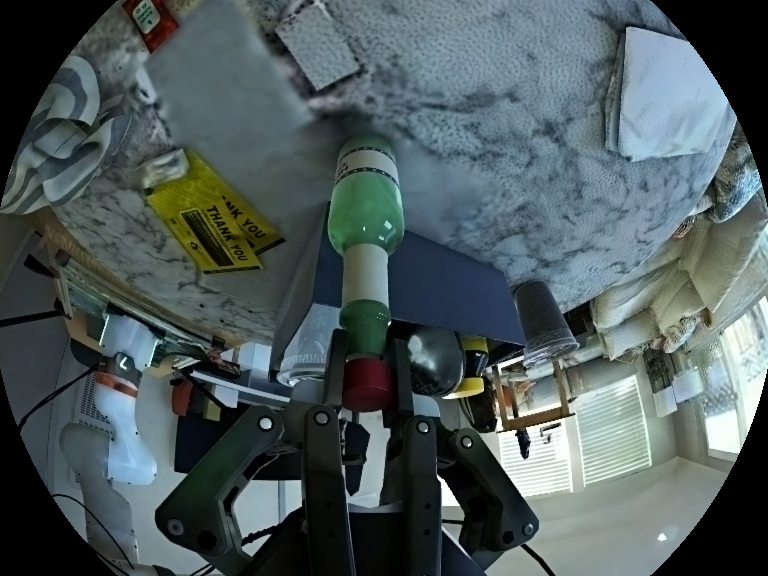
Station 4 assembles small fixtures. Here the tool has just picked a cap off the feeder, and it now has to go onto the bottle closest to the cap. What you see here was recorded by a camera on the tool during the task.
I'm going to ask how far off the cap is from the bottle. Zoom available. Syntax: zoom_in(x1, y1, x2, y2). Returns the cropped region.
zoom_in(330, 330, 430, 430)
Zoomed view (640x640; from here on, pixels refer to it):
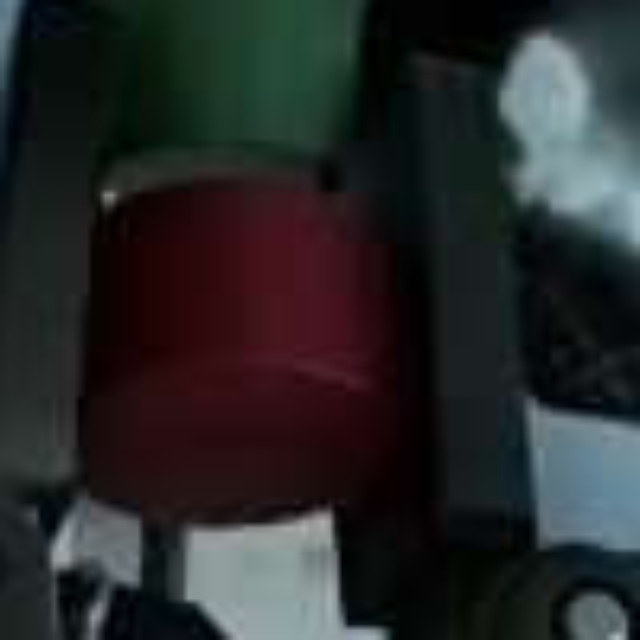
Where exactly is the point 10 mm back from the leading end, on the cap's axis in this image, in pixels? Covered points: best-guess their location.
[223, 395]
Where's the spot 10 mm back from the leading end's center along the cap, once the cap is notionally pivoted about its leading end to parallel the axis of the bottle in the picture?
[224, 412]
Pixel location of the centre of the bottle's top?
[225, 182]
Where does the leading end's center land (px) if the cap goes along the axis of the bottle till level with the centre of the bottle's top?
[221, 184]
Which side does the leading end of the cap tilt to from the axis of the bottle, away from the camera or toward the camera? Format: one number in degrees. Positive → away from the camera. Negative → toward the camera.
19.9
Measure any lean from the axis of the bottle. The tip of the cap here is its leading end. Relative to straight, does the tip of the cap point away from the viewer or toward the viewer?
away
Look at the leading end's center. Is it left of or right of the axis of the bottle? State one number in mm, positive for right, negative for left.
-0.3
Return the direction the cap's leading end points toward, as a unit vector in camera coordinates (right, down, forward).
[-0.05, -0.60, 0.80]
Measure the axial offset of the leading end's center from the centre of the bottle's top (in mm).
6.9 mm
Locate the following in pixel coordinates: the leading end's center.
[222, 275]
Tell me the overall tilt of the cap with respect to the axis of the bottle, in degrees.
19.9°
